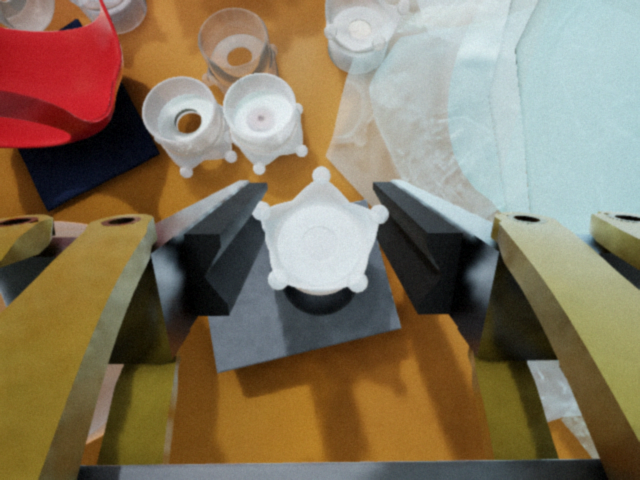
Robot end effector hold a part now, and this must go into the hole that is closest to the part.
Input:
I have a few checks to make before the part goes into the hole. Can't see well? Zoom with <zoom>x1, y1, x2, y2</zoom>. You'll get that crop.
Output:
<zoom>200, 150, 420, 370</zoom>
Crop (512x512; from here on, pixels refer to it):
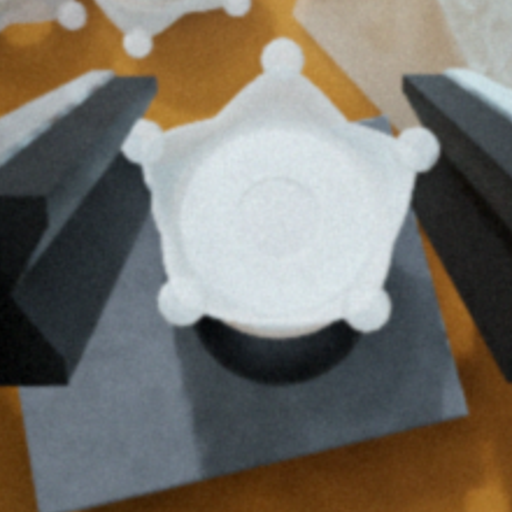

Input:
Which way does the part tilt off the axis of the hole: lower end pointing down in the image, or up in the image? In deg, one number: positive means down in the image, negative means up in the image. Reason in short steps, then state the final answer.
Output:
Lower end at (278, 241)
30 mm back along its center line: (278, 183)
If it were straight, that would be at (278, 216)
The difference has a component of 33.8 px up in the image
At about 6.19 px/mm, that's 33.8 / 6.19 = 5.5 mm
Its upper end leans asin(5.5 / 30) = 11° that way, so its lower end points down in the image
Final answer: 11

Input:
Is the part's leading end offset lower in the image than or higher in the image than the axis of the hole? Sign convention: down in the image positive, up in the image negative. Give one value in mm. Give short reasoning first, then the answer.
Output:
Lower end at (278, 241), hole at (279, 291)
Gap along the axis ≈ 13.3 mm
Pushed straight in, it lands at (278, 249)
Its miss has a component of 42.3 px up in the image
Scale that way ≈ 4.62 px/mm
Offset = 42.3 / 4.62 = 9.2 mm
Final answer: -9.2
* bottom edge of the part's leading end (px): (278, 338)
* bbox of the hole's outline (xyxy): [187, 201, 370, 385]
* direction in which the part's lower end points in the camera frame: [0.00, 0.35, 0.94]
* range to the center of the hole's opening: 15.5 cm
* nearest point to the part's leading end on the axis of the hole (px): (279, 287)
